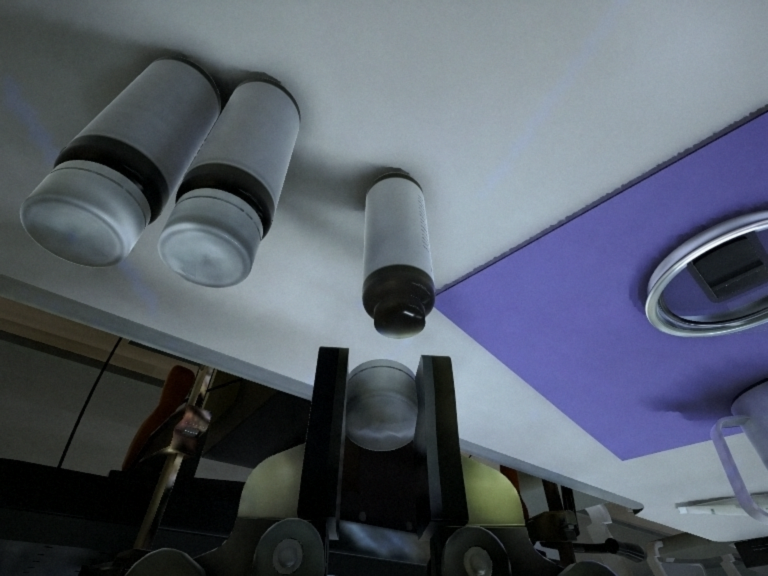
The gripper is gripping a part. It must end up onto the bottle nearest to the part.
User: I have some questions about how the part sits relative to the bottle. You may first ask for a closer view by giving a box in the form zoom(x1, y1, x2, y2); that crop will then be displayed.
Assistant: zoom(300, 270, 490, 460)
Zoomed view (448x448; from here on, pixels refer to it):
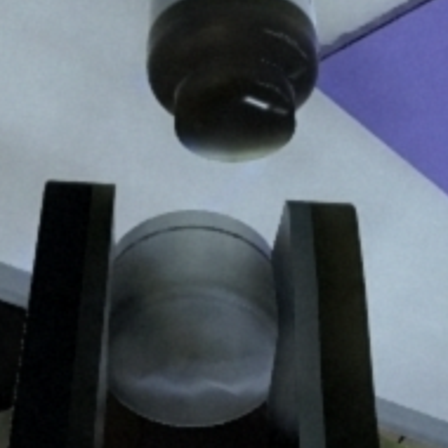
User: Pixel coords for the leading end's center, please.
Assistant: (192, 279)
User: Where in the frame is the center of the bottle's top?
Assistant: (235, 127)
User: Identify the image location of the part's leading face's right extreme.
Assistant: (280, 277)
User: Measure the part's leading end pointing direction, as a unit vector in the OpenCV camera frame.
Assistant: [-0.01, -0.45, 0.89]
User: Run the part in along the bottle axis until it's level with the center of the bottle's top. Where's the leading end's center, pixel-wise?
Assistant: (191, 149)
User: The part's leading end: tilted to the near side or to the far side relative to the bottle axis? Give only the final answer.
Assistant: Far side
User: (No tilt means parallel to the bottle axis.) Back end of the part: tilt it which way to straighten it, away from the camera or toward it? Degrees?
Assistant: Away from the camera, 21°
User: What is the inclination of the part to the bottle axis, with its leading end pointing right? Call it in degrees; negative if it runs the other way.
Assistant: -1
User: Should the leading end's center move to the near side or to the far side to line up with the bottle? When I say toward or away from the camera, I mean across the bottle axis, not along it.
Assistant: Near side
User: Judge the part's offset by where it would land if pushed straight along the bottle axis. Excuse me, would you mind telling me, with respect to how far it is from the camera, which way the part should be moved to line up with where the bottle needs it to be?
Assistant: Nearer the camera
